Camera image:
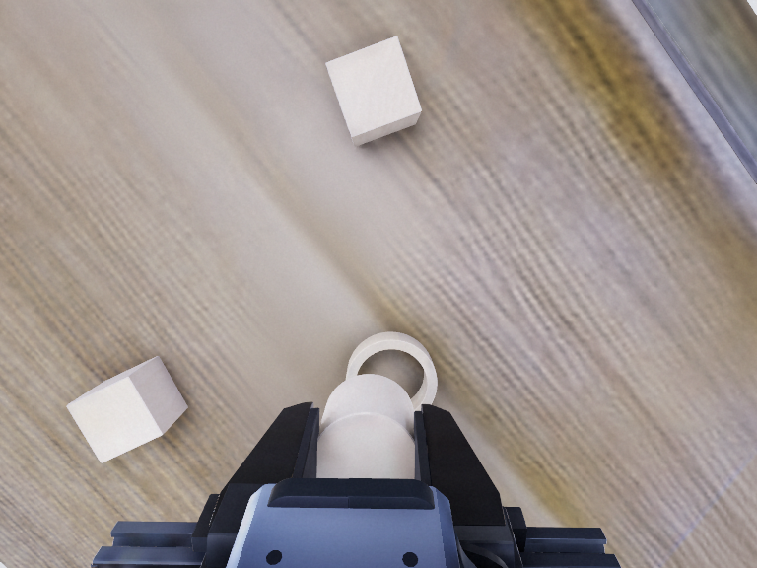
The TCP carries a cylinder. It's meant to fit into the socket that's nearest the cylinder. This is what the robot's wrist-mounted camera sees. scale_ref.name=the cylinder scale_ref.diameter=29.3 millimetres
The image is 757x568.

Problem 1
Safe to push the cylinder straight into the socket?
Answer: No. Move the cylinder 8.8 mm right and 12.1 mm farther from the camera. Then guide it straight in.

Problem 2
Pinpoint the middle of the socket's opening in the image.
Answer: (391, 384)

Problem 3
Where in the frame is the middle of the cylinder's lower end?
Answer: (369, 416)

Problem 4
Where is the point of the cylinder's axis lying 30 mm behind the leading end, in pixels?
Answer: (365, 463)

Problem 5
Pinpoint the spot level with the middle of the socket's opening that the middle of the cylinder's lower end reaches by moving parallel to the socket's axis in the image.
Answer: (371, 359)
